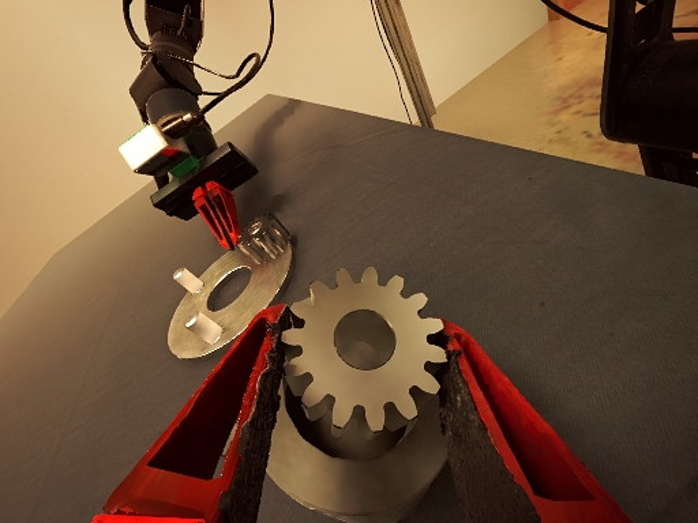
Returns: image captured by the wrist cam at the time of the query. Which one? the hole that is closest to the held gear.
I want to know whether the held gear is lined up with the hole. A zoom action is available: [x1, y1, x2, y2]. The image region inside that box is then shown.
[250, 263, 510, 523]
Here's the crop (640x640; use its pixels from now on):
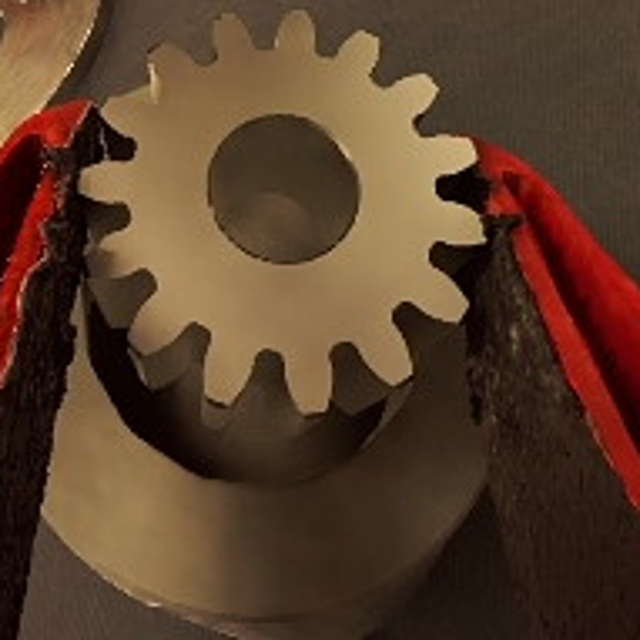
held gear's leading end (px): [265, 250]
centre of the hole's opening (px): [255, 287]
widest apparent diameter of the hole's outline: 357 px
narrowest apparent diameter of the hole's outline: 337 px
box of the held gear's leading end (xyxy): [100, 101, 429, 437]
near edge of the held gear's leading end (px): [210, 428]
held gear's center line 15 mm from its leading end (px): [275, 215]
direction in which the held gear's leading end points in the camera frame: [-0.05, 0.53, 0.84]
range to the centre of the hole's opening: 11.9 cm
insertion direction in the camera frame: [-0.09, 0.62, 0.78]
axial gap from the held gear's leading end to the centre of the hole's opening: 11.9 mm
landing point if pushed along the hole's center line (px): [255, 281]
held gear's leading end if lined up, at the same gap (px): [265, 256]

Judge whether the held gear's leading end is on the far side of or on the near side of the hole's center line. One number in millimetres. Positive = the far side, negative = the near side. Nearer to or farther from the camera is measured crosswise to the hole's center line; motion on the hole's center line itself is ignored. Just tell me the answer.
0.7

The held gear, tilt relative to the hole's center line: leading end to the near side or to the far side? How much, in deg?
6 deg to the far side
